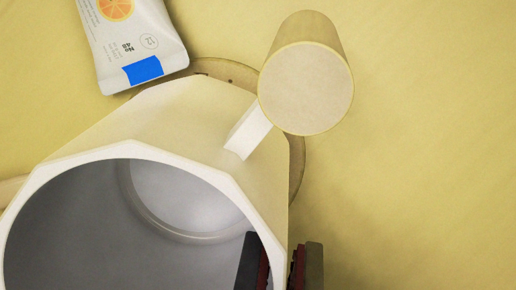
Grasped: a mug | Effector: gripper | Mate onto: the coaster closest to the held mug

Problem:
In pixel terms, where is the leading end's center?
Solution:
(199, 165)

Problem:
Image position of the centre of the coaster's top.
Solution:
(208, 155)

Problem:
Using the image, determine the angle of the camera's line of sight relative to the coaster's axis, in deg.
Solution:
13°

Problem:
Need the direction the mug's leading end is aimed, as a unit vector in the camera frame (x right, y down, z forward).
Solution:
[0.06, -0.28, 0.96]

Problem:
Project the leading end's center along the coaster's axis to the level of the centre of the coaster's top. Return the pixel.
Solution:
(209, 154)

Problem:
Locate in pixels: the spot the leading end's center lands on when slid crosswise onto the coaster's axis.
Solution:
(199, 166)

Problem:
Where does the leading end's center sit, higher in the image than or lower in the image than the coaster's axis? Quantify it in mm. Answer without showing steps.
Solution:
0 mm

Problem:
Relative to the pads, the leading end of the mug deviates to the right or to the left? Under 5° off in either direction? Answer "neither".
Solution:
neither

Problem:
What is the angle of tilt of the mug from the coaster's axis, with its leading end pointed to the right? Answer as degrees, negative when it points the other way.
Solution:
0

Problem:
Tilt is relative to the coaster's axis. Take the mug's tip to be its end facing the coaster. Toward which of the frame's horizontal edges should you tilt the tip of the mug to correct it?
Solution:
Toward the bottom edge

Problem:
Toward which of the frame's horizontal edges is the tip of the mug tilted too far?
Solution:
Toward the top edge
